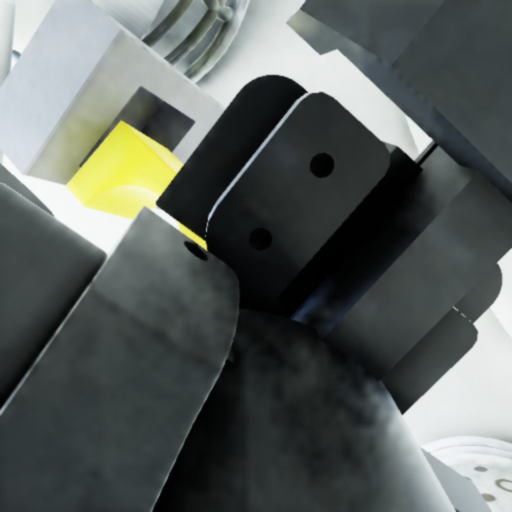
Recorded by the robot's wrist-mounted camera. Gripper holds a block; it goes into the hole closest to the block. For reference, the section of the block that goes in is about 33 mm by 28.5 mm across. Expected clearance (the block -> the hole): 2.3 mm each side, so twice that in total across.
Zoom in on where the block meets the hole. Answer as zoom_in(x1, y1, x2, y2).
zoom_in(0, 0, 310, 310)
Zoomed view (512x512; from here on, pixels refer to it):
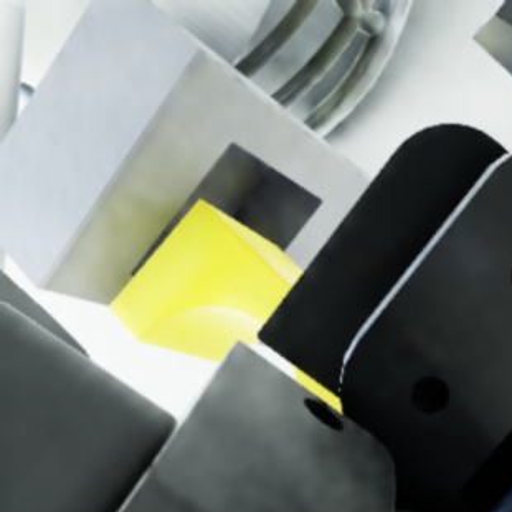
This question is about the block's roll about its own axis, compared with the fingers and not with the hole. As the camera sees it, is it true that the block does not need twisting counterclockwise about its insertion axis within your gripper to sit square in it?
No
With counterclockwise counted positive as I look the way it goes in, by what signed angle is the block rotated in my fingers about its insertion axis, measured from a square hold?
-4.1°
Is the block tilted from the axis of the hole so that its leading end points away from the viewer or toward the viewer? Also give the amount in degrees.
toward, 0.9°
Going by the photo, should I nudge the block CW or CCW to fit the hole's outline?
Nudge it 4.0° CCW.
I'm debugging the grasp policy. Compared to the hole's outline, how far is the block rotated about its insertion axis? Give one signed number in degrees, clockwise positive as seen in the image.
4.0°
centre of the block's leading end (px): (198, 274)
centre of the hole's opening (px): (234, 234)
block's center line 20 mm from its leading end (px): (256, 333)
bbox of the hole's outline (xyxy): [130, 138, 323, 309]
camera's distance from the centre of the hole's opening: 17.7 cm
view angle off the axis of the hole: 52.9°
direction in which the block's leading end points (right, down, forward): [-0.68, -0.67, 0.29]
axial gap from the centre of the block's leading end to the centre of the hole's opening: 1.4 mm
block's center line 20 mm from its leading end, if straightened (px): (255, 333)
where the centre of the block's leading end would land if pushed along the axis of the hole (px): (195, 270)
